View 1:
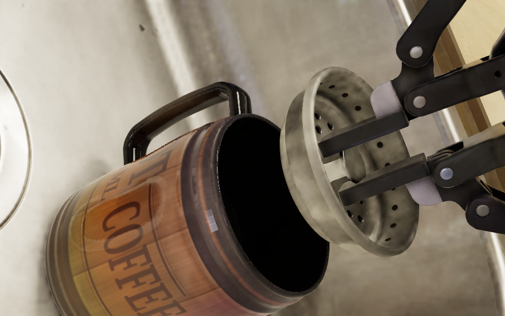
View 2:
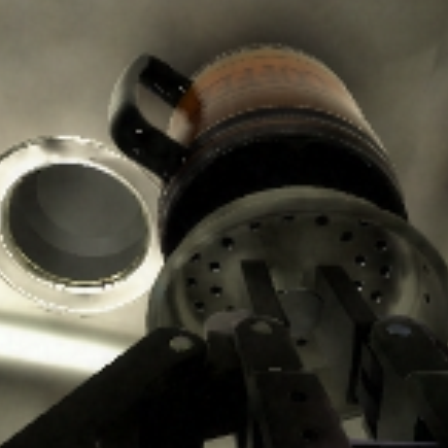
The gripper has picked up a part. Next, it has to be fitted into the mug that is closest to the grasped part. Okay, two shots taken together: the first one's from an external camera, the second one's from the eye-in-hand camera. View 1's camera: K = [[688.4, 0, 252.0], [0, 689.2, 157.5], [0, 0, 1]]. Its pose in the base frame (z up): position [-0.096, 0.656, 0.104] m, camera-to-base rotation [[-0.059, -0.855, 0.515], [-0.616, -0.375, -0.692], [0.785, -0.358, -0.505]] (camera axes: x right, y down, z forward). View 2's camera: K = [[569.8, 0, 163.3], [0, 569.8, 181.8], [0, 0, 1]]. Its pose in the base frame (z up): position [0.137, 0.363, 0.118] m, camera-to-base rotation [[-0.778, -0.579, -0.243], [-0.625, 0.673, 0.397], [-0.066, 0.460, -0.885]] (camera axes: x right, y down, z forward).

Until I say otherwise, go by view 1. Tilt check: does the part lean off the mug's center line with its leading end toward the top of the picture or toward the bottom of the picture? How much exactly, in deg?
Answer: up, 1°
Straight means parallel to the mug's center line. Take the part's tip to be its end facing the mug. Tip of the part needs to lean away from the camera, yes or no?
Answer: No
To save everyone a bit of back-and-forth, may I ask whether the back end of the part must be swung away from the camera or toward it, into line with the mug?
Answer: Away
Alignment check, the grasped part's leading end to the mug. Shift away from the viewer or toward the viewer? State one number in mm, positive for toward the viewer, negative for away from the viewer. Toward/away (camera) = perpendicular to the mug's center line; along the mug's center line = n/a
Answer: 5
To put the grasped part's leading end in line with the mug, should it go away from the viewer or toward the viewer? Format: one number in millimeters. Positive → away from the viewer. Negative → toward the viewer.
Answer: -5
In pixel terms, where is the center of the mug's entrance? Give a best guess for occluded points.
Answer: (277,201)
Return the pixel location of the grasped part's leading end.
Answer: (322,175)
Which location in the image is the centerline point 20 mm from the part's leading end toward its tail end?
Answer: (361,160)
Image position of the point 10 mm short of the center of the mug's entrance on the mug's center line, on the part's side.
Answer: (296,194)
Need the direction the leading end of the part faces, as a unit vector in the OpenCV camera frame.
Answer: [-0.76, 0.32, 0.56]
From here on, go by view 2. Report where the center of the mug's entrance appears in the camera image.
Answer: (283,249)
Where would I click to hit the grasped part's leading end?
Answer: (286,274)
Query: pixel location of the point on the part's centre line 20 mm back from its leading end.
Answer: (295,323)
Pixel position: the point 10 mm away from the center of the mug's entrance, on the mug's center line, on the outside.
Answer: (287,266)
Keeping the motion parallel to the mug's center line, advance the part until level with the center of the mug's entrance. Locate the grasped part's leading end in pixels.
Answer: (277,234)
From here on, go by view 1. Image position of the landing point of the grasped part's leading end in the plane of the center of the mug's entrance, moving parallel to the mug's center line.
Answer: (280,192)
